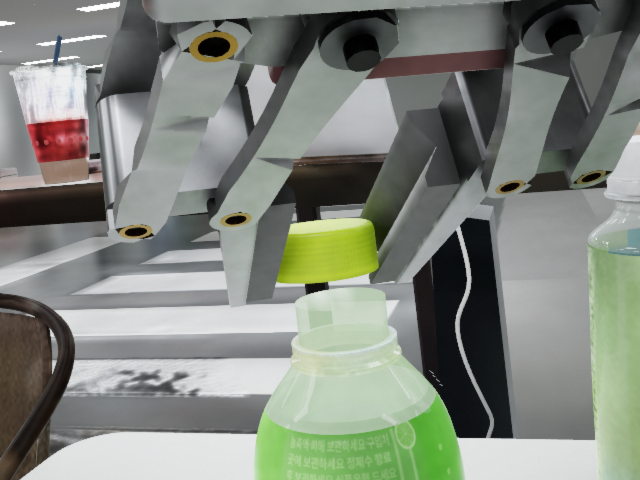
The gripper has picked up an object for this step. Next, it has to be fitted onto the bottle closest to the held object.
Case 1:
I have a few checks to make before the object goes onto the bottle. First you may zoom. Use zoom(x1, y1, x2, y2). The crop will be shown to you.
zoom(220, 160, 440, 380)
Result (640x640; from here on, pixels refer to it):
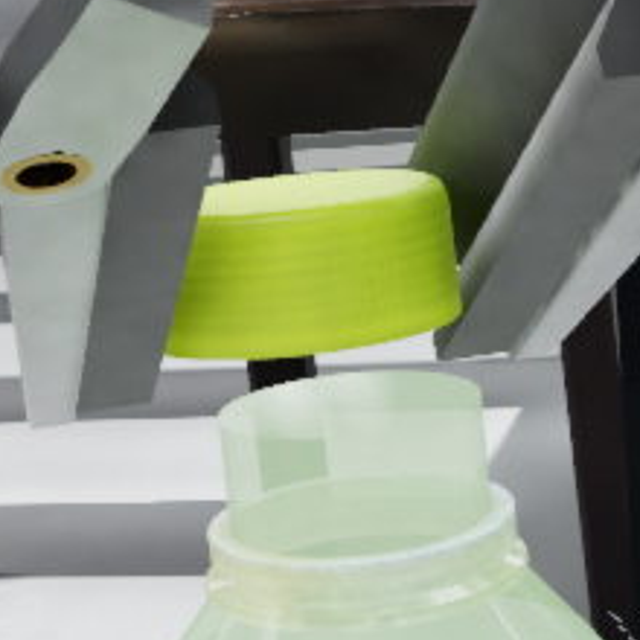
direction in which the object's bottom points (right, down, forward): [0.11, 0.99, 0.13]
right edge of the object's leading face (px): (462, 308)
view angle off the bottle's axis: 76.0°
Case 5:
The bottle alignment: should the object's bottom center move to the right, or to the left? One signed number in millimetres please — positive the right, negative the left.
4
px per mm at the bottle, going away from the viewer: 2.5
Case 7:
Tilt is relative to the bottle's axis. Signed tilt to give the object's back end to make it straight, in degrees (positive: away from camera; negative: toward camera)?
-1.6°
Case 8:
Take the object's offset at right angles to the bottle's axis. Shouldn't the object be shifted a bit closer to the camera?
No
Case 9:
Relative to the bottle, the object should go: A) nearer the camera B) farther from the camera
B
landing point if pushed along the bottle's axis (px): (311, 414)
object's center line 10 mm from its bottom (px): (290, 221)
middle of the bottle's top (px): (348, 403)
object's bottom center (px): (302, 325)
